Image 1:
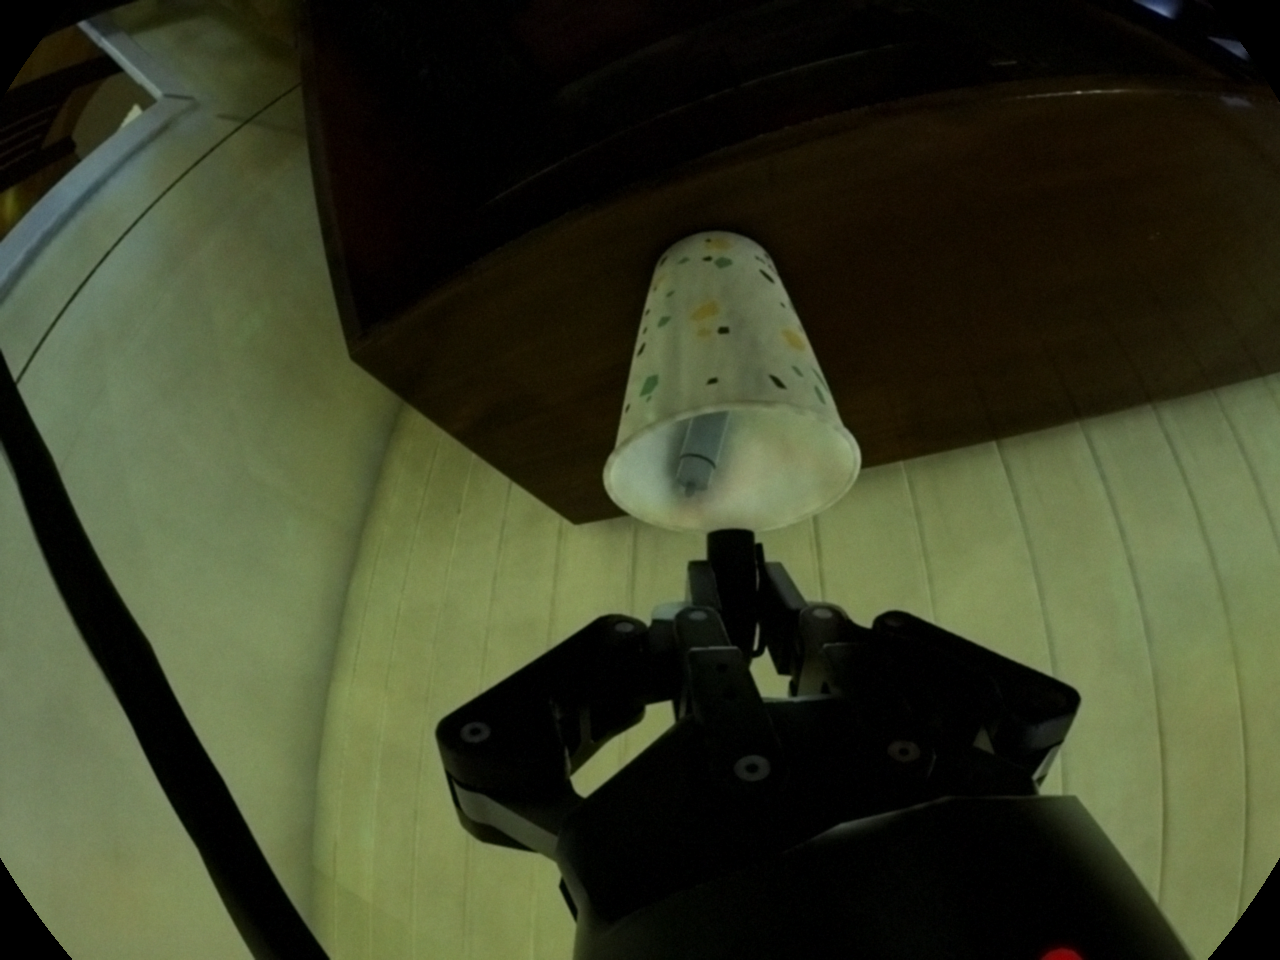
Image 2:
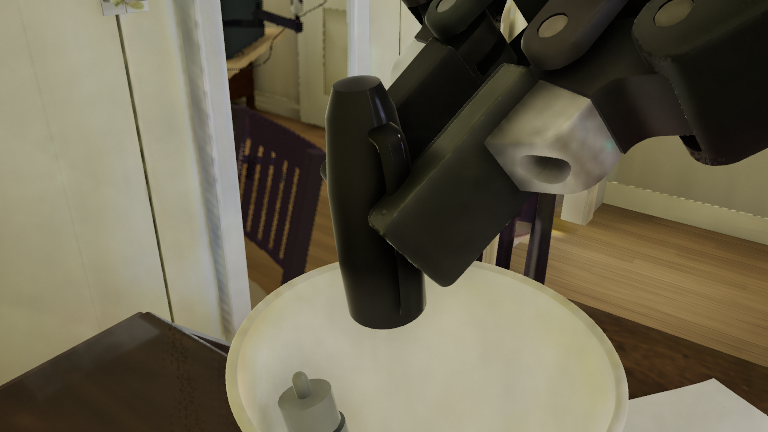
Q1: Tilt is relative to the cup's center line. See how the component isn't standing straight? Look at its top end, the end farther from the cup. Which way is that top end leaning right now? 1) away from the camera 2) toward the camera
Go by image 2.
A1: 2
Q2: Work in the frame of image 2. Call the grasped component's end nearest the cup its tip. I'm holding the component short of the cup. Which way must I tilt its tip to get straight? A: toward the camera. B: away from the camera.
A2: A
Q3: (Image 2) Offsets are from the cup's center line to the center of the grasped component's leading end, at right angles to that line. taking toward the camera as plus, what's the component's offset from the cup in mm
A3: +5 mm
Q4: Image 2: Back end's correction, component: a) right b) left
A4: a
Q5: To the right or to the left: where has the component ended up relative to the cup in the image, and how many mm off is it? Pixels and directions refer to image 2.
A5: To the left, 8 mm
